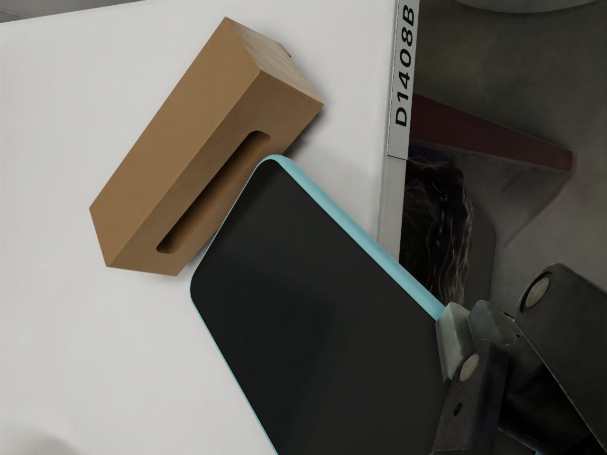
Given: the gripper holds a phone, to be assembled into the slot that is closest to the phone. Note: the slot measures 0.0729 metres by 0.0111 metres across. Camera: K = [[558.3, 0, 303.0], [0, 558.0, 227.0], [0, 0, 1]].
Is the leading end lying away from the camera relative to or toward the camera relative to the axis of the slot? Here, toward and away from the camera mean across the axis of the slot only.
Away
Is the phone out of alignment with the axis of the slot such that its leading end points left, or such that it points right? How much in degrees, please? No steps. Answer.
Left, 7.3°
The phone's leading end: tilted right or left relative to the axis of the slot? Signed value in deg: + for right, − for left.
-7.3
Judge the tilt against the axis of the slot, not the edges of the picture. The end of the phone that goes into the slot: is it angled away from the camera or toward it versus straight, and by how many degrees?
Away from the camera, 12.3°
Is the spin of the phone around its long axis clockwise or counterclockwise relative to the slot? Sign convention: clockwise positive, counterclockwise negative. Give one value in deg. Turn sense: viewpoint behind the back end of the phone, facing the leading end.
-0.8
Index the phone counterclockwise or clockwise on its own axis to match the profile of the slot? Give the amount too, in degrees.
Clockwise, 0.8°
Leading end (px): [230, 221]
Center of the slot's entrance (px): [210, 196]
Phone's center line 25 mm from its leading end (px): [257, 257]
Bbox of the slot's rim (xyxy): [158, 131, 267, 252]
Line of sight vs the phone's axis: 41.2°
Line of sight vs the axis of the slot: 49.8°
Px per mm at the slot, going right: 2.4
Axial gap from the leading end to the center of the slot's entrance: 15 mm
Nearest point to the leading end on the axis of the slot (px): [222, 222]
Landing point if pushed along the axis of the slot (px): [218, 196]
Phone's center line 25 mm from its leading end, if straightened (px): [253, 269]
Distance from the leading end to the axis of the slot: 4 mm
